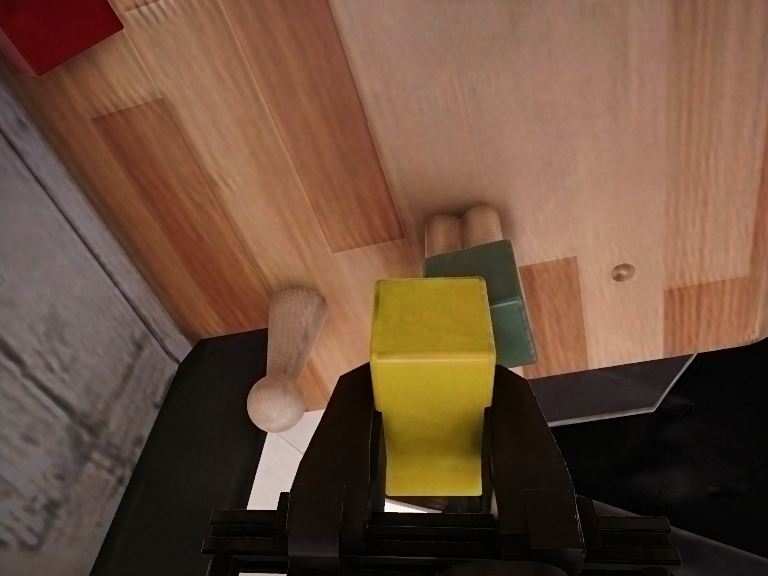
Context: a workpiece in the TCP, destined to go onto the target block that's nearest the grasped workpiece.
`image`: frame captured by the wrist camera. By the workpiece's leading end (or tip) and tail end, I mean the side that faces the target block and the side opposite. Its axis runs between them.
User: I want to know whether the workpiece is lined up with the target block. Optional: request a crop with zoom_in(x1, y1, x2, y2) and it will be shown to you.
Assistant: zoom_in(280, 160, 600, 480)
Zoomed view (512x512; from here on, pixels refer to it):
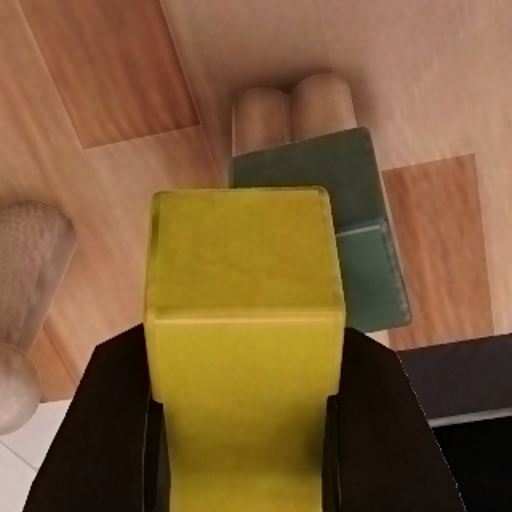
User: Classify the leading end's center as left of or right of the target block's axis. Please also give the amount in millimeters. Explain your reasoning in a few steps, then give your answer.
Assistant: Leading end at (240, 310), target block at (323, 292)
Gap along the axis ≈ 3.4 mm
Pushed straight on, it lands at (240, 297)
Its miss has a component of 83.1 px left
Scale that way ≈ 5.46 px/mm
Offset = 83.1 / 5.46 = 15.2 mm
So: 15.2 mm left
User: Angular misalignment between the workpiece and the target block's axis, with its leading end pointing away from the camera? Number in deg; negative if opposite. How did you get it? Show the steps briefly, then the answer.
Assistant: If it were straight, the workpiece would be seen about 47° from end-on
It's seen about 47° from end-on
Its tail end leans 47 - 47 = 0°
So: 0
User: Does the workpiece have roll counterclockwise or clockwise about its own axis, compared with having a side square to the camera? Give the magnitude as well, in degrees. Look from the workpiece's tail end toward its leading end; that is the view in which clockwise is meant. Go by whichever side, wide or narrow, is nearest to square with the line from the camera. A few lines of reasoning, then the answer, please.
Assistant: Across its leading end, its midline runs from (162, 311) to (319, 309)
Square to the camera, that would run from (162, 312) to (319, 308)
So it's rolled about 1° clockwise
So: 1° clockwise
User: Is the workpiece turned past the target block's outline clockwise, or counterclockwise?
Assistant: clockwise
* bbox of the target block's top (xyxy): [225, 219, 415, 355]
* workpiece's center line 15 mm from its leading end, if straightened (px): (241, 374)
